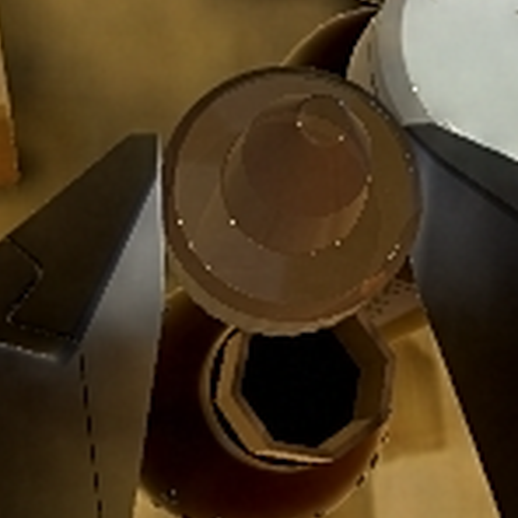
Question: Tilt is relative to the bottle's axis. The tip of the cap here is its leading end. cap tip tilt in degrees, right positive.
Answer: 8
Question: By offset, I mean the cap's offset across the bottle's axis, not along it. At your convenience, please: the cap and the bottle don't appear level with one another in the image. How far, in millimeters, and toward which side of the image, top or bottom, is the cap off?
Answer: Toward the top, 19 mm
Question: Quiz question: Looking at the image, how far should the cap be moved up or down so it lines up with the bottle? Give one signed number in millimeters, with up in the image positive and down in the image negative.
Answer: -19 mm
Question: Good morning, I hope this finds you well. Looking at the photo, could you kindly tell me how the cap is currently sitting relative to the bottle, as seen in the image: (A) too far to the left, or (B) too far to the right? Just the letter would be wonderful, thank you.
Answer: A
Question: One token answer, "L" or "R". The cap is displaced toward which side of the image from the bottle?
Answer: L
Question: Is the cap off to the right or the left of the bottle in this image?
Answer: The left
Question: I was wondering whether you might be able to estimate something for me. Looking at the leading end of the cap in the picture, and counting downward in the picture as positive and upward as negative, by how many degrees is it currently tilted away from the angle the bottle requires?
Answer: -4°
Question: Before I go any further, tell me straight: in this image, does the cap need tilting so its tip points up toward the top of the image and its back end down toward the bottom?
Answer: No
